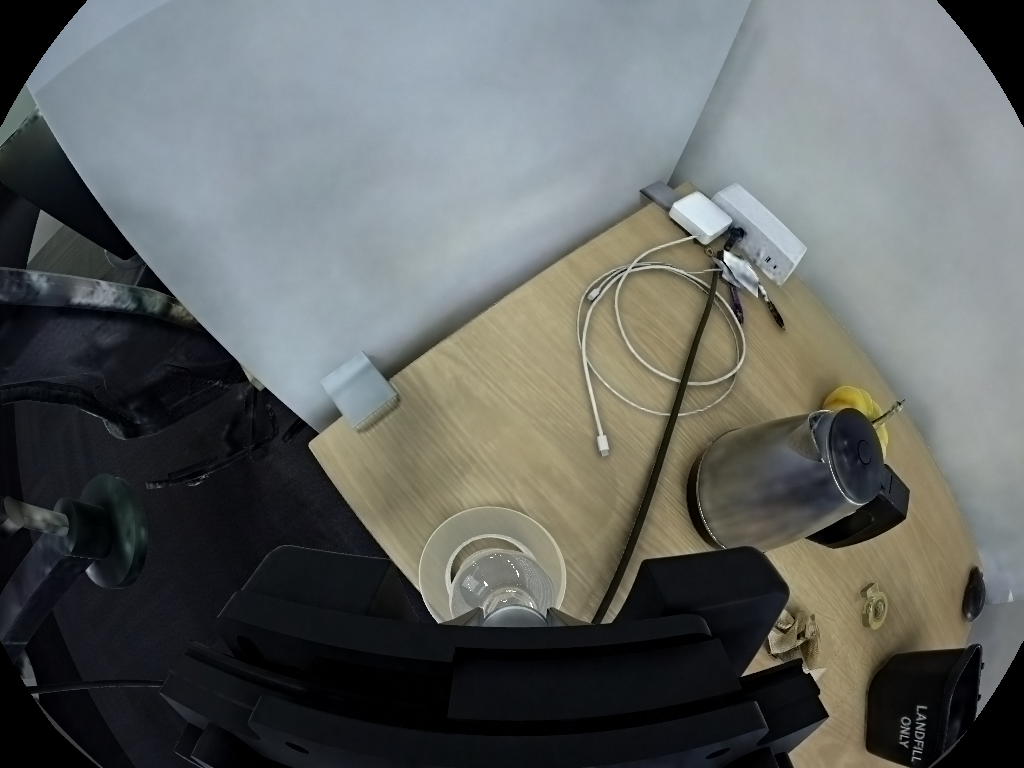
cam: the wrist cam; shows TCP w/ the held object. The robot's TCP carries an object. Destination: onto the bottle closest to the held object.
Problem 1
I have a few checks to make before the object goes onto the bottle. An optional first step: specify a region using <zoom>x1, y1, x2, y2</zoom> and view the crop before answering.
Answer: <zoom>440, 580, 560, 700</zoom>
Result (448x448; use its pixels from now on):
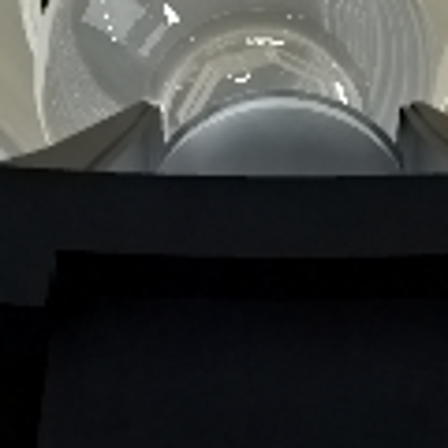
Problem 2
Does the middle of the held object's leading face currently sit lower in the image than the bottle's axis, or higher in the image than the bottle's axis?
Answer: Lower
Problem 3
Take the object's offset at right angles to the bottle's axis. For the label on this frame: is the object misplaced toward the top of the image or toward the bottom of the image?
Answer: Bottom
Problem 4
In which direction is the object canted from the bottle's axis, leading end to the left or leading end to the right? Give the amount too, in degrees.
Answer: 6° right
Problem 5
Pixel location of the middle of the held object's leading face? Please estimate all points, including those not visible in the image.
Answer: (280, 219)
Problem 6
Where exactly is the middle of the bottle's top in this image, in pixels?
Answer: (267, 132)
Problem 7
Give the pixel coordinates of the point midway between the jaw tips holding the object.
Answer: (270, 134)
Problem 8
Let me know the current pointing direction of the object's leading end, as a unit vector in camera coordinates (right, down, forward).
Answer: [0.01, 0.48, 0.88]
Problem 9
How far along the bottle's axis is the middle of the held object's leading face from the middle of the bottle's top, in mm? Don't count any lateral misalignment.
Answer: Unclear from nearly end-on: probably 18 to 39 mm. A side view would help.
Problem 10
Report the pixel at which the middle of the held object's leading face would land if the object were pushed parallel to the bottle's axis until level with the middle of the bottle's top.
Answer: (251, 158)
